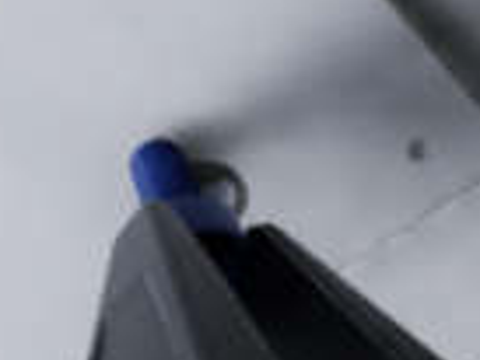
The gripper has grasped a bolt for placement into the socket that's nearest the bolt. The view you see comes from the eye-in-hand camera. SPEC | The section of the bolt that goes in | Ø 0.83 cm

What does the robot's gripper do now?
Swing the bolt's tail end 12 deg to the left and 4 deg further from the camera, pivoting on its leading end. Move the bolt 7.1 mm to the right and 7.7 mm further from the camera. Then slide it straight in.
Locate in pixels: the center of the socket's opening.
(205, 197)
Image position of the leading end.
(156, 161)
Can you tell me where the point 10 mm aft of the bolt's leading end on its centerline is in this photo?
(170, 196)
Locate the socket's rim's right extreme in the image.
(235, 196)
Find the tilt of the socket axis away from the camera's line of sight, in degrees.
35
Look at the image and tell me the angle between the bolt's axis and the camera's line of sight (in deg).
30
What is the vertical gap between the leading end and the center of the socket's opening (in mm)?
1.7
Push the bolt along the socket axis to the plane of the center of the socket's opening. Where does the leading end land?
(156, 155)
